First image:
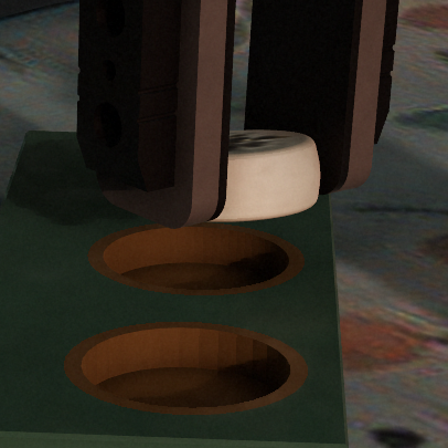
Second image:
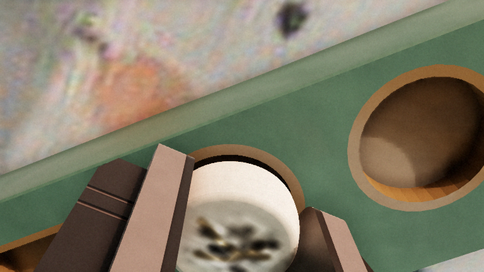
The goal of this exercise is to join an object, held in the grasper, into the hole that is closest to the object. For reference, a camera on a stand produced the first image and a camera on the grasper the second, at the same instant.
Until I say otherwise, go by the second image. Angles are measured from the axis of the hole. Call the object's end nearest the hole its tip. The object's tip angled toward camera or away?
toward

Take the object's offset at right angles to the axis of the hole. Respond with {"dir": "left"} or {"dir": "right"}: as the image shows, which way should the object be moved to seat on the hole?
{"dir": "left"}

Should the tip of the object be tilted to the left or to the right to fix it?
The tip should be tilted to the left.

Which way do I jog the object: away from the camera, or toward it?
away
